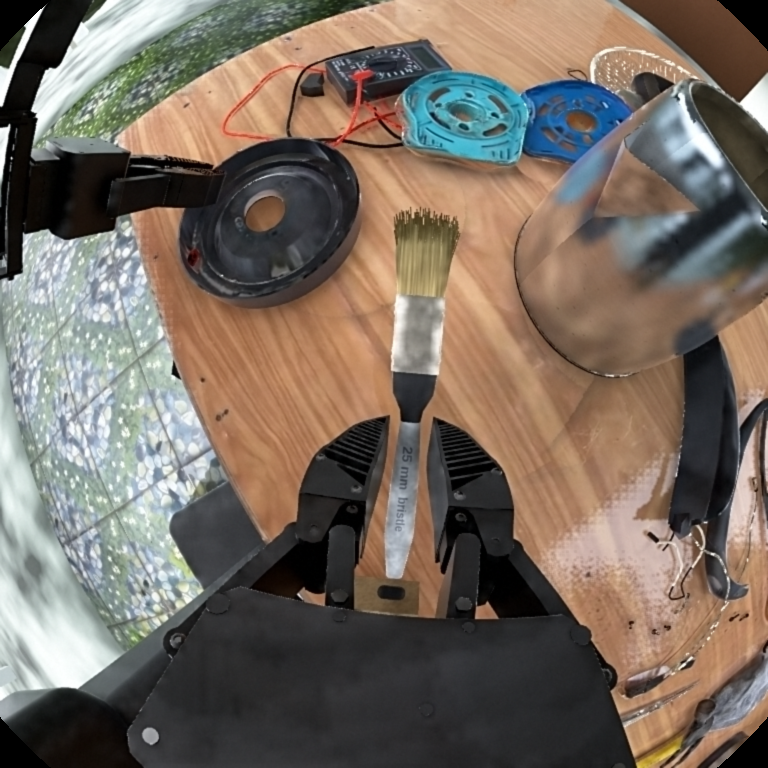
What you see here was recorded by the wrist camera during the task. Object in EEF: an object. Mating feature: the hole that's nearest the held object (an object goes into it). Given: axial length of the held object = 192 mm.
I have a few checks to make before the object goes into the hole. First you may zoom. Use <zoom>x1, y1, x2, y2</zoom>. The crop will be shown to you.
<zoom>320, 520, 420, 620</zoom>
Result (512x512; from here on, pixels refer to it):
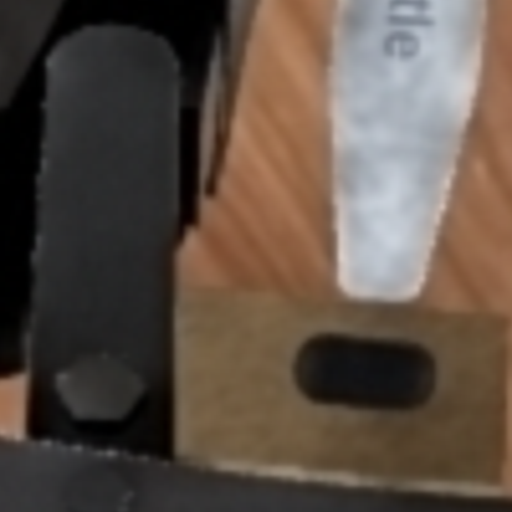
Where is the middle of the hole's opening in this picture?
(365, 372)
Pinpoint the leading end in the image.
(379, 281)
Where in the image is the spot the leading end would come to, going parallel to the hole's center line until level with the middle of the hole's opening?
(368, 369)
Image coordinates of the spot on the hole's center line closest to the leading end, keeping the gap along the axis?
(376, 284)
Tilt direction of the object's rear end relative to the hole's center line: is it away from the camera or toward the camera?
away
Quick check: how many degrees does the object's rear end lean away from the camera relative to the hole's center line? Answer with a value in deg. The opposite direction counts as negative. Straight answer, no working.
+15
